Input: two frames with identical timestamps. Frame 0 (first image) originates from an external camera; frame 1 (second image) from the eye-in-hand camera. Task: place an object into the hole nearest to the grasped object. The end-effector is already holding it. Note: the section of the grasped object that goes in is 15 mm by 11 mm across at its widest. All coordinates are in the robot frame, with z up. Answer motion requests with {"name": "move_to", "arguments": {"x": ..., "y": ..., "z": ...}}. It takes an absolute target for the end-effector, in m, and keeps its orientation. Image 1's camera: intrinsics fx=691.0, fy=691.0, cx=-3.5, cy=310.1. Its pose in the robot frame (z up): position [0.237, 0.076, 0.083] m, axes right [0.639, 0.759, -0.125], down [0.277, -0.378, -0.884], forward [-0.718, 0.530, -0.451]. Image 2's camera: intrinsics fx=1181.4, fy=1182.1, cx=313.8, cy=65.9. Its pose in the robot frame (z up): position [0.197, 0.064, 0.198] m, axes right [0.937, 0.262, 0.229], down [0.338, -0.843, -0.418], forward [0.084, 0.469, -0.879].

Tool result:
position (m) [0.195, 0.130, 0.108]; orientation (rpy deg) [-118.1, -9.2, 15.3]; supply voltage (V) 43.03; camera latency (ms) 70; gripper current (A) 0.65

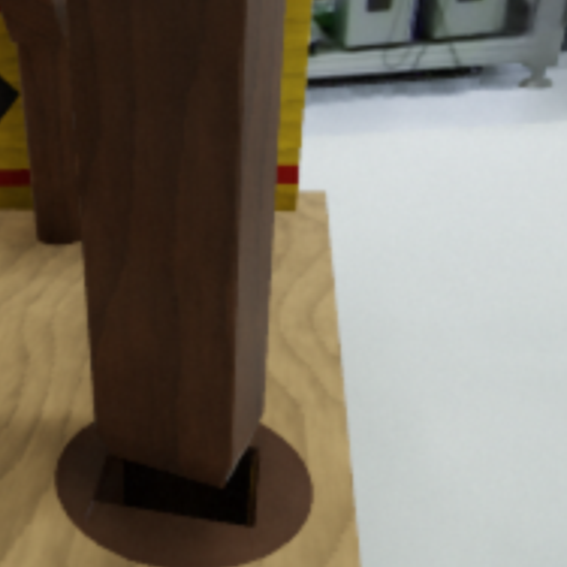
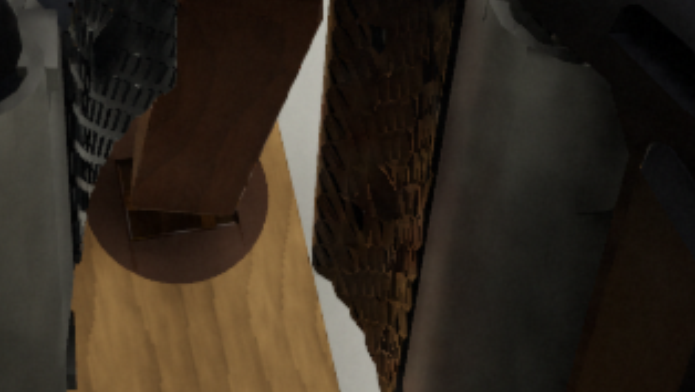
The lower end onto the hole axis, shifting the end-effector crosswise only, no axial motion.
{"name": "move_to", "arguments": {"x": 0.195, "y": 0.130, "z": 0.108}}
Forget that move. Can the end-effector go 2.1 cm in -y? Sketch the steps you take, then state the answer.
Now at [0.195, 0.130, 0.108]
Move by [0.000, -0.021, 0.000]
x: 0.195 + 0.000 = 0.195
y: 0.130 - 0.021 = 0.109
z: 0.108 + 0.000 = 0.108
Answer: {"name": "move_to", "arguments": {"x": 0.195, "y": 0.109, "z": 0.108}}
